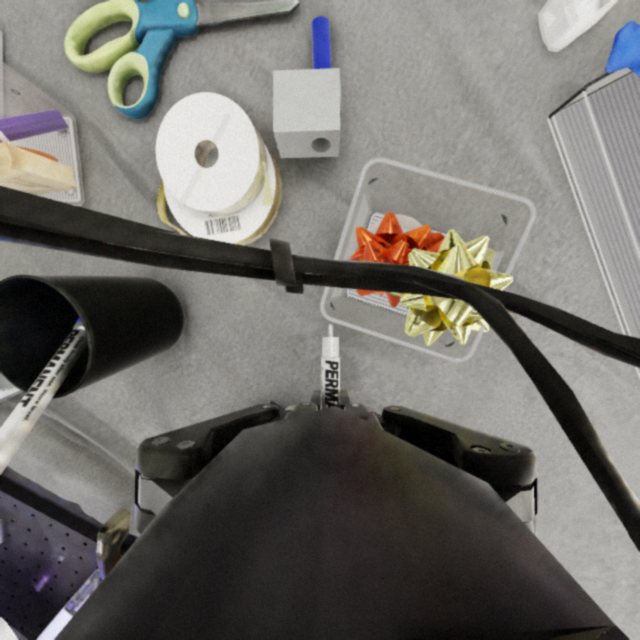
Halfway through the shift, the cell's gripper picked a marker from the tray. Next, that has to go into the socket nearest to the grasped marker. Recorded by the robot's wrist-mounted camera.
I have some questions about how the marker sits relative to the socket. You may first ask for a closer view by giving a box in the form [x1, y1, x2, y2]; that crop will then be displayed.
[200, 90, 530, 420]
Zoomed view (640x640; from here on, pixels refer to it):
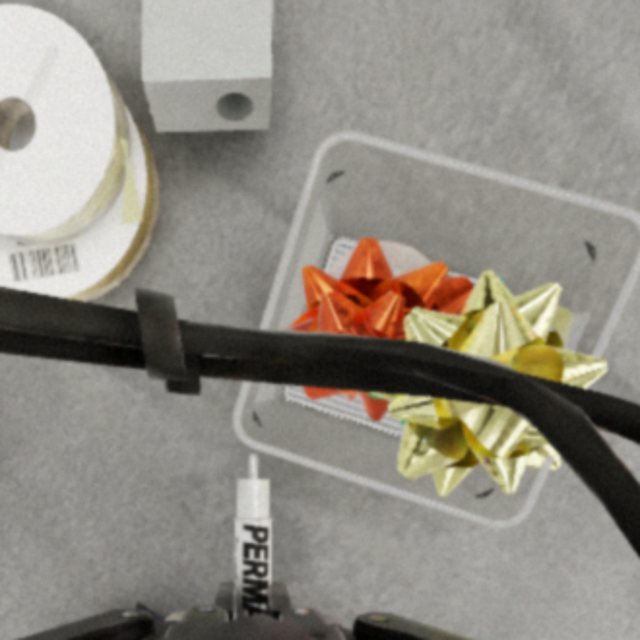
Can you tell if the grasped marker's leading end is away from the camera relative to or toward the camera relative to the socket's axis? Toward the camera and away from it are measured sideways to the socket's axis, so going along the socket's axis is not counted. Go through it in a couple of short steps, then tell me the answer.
Leading end at [253, 453], socket at [234, 107]
Gap along the axis ≈ 128.8 mm
Pushed straight in, it lands at [249, 101]
Its miss has a component of 5.4 px toward the camera
Scale that way ≈ 2.05 px/mm
Offset = 5.4 / 2.05 = 2.6 mm
=> Toward
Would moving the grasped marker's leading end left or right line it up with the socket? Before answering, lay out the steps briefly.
Leading end at [253, 453], socket at [234, 107]
Gap along the axis ≈ 128.8 mm
Pushed straight in, it lands at [249, 101]
Its miss has a component of 15.1 px right
Scale that way ≈ 2.72 px/mm
Offset = 15.1 / 2.72 = 5.6 mm
=> Left
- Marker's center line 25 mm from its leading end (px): [252, 526]
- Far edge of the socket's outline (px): [235, 121]
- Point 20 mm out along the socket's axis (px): [235, 158]
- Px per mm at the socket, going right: 2.7
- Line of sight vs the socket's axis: 52°
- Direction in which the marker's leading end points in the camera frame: [0.01, -1.00, 0.08]
